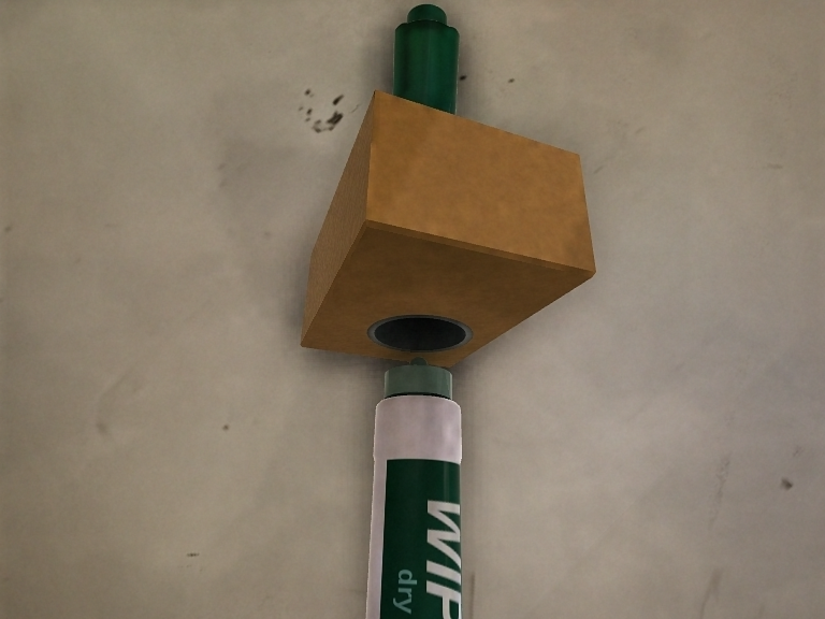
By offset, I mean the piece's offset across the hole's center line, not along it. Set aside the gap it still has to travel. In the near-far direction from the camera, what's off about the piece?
It's too far from the camera.
